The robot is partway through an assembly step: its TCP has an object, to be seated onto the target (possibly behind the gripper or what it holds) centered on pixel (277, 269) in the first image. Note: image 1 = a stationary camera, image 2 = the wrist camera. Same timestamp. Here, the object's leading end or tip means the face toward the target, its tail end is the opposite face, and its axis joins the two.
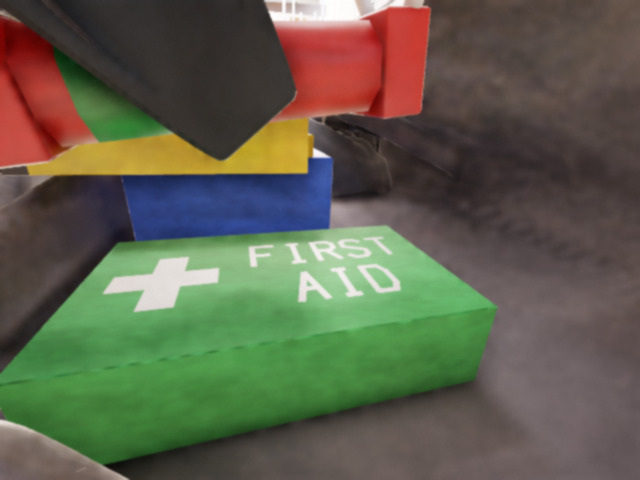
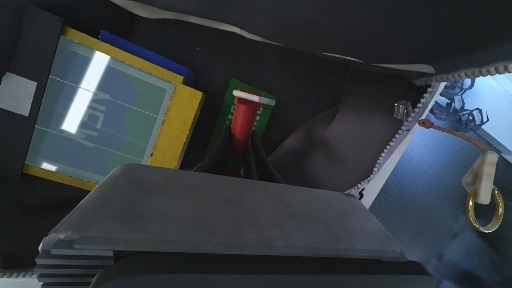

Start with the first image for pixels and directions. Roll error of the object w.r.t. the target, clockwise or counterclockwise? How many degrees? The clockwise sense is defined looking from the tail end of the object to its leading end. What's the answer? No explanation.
Counterclockwise, 7.8°
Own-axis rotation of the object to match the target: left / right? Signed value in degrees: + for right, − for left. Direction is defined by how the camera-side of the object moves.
-7.8
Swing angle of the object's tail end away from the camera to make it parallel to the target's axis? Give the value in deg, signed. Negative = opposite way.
5.0
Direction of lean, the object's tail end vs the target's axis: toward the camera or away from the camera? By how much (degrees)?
Toward, 5.0°
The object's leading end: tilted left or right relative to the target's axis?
Right
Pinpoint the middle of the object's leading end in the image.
(237, 131)
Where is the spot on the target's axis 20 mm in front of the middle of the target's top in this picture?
(275, 200)
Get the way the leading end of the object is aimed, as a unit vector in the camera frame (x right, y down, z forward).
[0.06, 0.87, 0.48]
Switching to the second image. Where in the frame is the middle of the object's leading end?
(238, 136)
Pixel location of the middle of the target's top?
(240, 126)
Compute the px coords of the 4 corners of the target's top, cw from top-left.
(231, 77), (277, 96), (249, 171), (203, 156)
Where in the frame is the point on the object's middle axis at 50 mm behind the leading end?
(244, 153)
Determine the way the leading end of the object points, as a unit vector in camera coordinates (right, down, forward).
[-0.18, -0.30, 0.94]
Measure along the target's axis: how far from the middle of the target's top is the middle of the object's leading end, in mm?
37 mm
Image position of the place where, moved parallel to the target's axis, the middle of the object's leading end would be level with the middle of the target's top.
(236, 132)
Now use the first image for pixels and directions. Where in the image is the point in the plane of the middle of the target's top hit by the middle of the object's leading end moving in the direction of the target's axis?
(247, 268)
